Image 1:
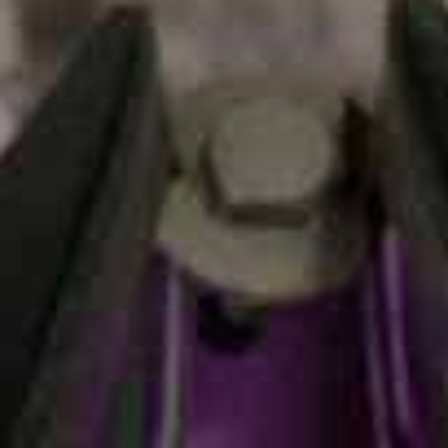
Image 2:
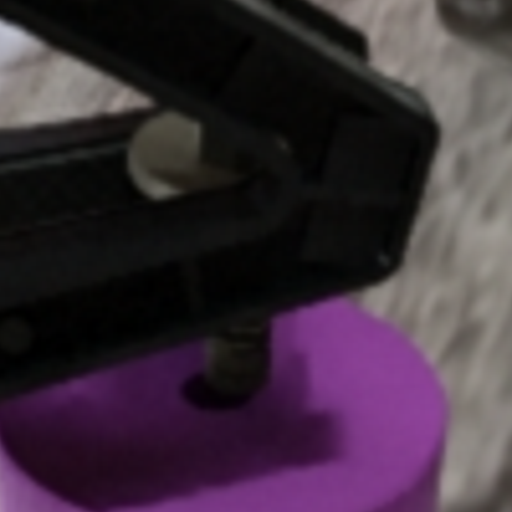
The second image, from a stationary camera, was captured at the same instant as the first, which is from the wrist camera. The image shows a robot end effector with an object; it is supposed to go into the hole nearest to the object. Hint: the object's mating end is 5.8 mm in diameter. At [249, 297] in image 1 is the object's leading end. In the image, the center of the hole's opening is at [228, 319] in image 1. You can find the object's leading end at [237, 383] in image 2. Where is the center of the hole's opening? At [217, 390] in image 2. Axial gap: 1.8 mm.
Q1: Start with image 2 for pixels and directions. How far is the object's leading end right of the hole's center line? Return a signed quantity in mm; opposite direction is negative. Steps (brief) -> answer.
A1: Leading end at [237, 383], hole at [217, 390]
Gap along the axis ≈ 1.8 mm
Pushed straight in, it lands at [237, 400]
Its miss has a component of 20.0 px right
Scale that way ≈ 11.19 px/mm
Offset = 20.0 / 11.19 = 1.8 mm
Final answer: 1.8
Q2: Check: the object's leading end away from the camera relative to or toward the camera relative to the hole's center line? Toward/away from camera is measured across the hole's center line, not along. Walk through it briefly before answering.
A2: Image 2: leading end at [237, 383], hole at [217, 390]
Image 1: leading end at [249, 297], hole at [228, 319]
Let g be the gap along the axis, d the offset away from image 2's camera, and s the offset to the right in image 2
s ≈ 1.8 mm
In image 2 it looks 0.6 mm out along the axis: 0.83 g + 0.56 d = 0.6
In image 1 it looks 1.6 mm across the axis (right is positive): -1.0 d + 0.09 s = 1.6
Solving: g = 1.7 mm, d = -1.4 mm
Final answer: toward
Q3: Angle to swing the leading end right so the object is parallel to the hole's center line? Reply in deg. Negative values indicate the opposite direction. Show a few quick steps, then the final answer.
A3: Leading end at [237, 383]
20 mm back along its center line: [248, 178]
If it were straight, that would be at [243, 178]
The difference has a component of 4.6 px right
At about 12.28 px/mm, that's 4.6 / 12.28 = 0.4 mm
Its rear end leans asin(0.4 / 20) = 1° that way, so its leading end points left
Final answer: 1
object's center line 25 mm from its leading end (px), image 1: [270, 160]
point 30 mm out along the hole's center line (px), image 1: [246, 161]
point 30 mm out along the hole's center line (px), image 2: [225, 77]
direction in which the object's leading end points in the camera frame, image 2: [-0.15, 0.80, 0.59]
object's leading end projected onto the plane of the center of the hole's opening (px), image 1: [248, 304]
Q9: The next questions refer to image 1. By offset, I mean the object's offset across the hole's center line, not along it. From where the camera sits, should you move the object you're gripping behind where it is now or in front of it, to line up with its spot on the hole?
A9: In front
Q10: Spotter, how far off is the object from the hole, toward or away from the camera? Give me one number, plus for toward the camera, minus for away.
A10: -1.7 mm
